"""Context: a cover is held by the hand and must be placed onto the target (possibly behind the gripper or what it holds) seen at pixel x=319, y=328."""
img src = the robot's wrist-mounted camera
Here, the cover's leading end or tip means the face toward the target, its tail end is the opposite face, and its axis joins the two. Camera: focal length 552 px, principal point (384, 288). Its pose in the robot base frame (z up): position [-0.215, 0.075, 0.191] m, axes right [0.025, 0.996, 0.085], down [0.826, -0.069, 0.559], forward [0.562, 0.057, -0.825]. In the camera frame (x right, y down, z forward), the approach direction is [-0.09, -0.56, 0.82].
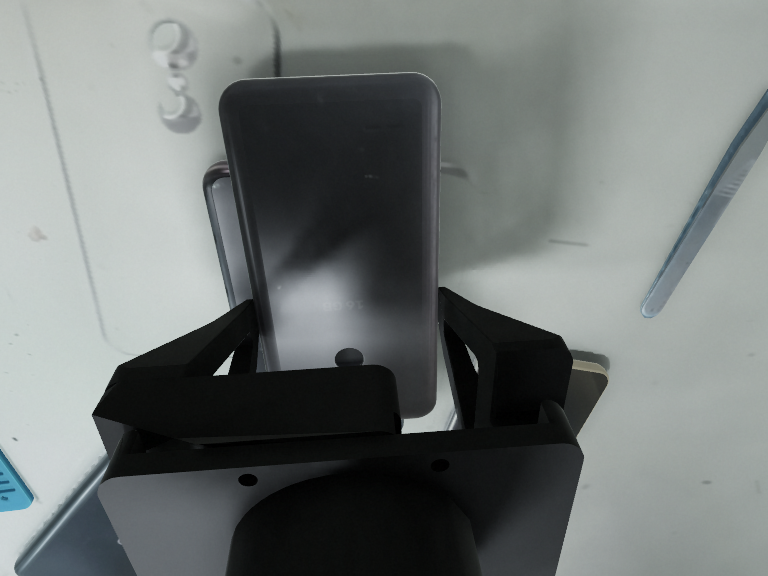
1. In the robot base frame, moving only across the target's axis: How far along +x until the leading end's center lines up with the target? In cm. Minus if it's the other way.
2.91

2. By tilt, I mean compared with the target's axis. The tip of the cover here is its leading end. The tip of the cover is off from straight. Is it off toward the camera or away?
away

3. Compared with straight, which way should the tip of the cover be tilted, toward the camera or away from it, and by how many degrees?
Toward the camera, 4.0°

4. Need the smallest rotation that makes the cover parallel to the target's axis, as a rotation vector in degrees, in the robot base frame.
[-1, 4, 0]

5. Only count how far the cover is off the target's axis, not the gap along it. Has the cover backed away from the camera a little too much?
No

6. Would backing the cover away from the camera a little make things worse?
No

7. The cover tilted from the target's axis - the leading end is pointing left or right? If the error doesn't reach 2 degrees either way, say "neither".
neither

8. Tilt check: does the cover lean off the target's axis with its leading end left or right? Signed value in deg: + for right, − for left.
1.1

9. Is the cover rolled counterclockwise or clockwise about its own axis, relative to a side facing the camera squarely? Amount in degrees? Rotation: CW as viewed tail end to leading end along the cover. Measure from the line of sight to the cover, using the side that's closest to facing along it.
3.3 degrees counterclockwise

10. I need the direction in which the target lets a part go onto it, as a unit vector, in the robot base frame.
[0.00, 0.00, -1.00]
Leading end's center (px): (344, 276)
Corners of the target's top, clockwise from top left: (197, 170), (401, 158), (403, 437), (261, 449)
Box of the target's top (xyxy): [197, 158, 403, 449]
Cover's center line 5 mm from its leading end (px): (345, 283)
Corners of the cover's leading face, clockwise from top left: (213, 80), (441, 69), (436, 412), (275, 424)
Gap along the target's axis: 0.64 cm
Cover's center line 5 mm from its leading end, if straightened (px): (345, 283)
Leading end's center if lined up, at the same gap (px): (319, 338)
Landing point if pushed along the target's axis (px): (344, 267)
